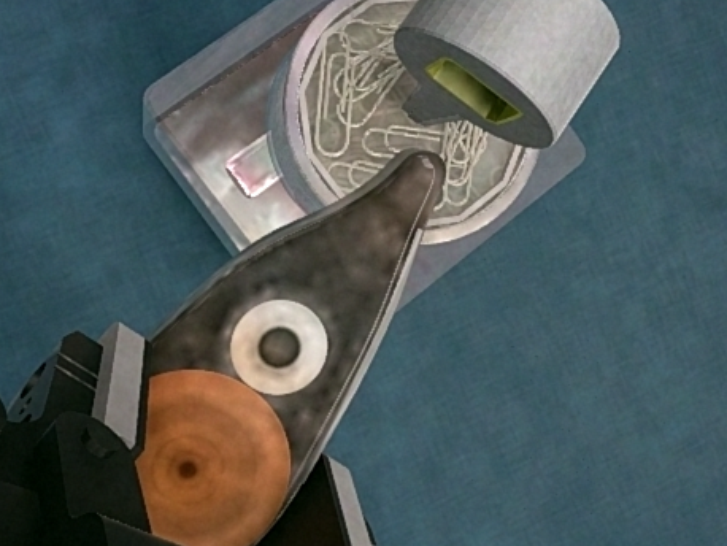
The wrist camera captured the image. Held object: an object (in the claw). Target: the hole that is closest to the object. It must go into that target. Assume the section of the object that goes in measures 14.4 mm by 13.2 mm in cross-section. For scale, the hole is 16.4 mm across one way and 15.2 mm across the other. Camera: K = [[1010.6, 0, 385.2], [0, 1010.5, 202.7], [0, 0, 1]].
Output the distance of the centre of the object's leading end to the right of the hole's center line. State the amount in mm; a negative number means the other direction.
+0.5
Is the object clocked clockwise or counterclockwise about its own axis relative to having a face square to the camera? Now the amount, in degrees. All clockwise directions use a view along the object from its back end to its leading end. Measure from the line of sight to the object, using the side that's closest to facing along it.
Clockwise, 13 deg
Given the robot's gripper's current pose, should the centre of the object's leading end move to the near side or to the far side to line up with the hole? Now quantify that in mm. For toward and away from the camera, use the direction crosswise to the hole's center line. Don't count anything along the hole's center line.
Far side, 2.1 mm
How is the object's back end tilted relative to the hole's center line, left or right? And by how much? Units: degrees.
Left, 4 deg
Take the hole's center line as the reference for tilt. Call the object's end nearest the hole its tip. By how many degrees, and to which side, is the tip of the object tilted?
4° to the right
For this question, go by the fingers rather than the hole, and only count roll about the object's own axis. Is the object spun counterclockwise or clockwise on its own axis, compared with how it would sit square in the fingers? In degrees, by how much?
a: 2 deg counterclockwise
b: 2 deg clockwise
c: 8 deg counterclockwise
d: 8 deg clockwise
c
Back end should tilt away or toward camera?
toward
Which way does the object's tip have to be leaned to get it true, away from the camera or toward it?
Away
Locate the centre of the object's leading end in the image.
(433, 153)
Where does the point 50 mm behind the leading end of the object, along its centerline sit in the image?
(259, 372)
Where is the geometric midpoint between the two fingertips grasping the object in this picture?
(200, 453)
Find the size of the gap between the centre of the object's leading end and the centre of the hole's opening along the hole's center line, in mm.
14.1 mm
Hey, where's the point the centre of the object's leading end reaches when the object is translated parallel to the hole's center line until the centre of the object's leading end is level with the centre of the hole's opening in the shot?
(476, 90)
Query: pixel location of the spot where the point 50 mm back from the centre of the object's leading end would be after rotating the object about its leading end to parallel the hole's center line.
(272, 386)
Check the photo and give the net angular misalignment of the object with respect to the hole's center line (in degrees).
9 deg
